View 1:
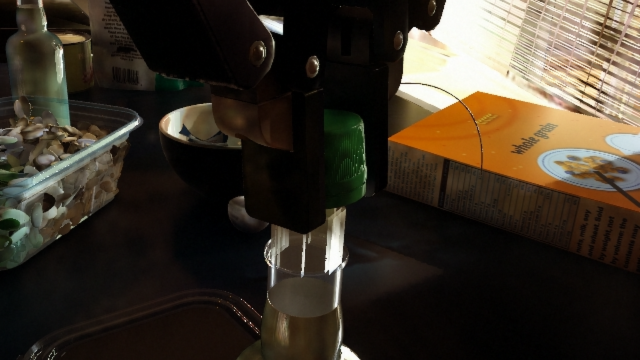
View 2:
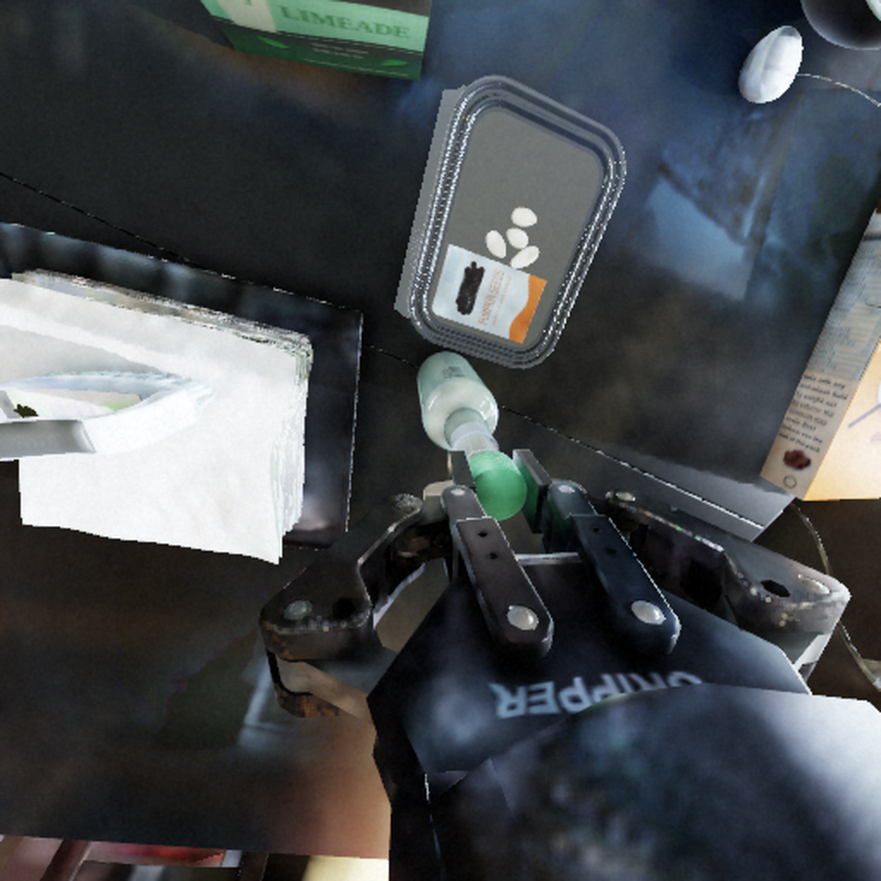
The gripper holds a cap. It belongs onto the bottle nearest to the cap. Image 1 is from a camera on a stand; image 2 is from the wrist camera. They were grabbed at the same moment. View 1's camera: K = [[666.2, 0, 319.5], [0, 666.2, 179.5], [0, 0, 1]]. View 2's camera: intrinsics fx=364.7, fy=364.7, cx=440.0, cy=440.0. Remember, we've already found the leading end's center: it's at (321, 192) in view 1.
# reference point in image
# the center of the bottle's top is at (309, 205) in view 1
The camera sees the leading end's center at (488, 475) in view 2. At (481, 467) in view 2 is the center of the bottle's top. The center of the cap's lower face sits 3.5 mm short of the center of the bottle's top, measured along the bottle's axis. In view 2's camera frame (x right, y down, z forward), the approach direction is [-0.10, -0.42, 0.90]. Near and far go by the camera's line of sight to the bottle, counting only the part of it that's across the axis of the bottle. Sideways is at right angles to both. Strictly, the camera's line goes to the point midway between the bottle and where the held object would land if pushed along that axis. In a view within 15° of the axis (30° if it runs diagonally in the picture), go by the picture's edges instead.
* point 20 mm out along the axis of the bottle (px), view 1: (312, 137)
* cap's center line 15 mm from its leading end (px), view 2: (495, 489)
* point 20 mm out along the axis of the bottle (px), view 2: (490, 491)
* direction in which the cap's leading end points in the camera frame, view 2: [-0.06, -0.30, 0.95]
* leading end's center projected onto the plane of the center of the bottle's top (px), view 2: (486, 471)
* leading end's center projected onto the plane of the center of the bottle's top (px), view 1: (320, 204)

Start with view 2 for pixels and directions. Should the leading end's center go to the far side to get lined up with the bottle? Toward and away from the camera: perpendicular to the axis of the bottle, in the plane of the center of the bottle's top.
no

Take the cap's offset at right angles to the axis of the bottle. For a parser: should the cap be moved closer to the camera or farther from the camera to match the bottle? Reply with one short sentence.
It should be moved closer to the camera.

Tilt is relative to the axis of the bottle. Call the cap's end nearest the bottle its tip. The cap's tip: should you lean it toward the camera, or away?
toward

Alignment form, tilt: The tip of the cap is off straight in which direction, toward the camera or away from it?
The tip is off straight by 7° away from the camera.

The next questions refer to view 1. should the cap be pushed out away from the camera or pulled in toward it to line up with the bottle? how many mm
pulled in toward the camera, 1.1 mm

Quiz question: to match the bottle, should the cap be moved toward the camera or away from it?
Toward it
